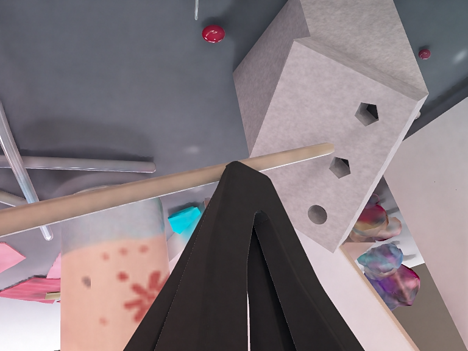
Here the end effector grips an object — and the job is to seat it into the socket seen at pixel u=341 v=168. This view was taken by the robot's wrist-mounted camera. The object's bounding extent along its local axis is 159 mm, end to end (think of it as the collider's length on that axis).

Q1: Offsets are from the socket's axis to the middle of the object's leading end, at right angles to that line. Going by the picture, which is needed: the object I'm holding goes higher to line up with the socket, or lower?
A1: lower
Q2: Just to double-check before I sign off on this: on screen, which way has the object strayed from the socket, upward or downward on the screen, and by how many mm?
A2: Upward, 10.4 mm
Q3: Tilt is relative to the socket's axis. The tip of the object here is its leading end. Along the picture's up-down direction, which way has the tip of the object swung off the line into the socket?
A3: Downward
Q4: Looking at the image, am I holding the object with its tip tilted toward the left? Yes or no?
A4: No
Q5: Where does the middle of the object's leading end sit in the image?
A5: (331, 148)
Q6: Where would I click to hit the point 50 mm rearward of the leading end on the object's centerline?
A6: (255, 166)
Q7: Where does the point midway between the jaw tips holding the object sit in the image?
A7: (245, 176)
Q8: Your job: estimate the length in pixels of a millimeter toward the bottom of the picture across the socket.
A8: 2.4
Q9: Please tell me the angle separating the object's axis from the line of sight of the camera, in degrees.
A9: 27°
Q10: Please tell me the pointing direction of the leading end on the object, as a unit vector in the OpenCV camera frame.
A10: [0.61, -0.15, 0.78]
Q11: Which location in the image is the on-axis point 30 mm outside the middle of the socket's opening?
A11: (309, 192)
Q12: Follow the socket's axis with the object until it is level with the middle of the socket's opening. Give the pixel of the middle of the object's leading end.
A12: (340, 142)
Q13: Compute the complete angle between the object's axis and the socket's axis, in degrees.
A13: 9°
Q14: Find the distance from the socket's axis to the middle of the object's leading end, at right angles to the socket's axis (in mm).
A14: 10.4 mm
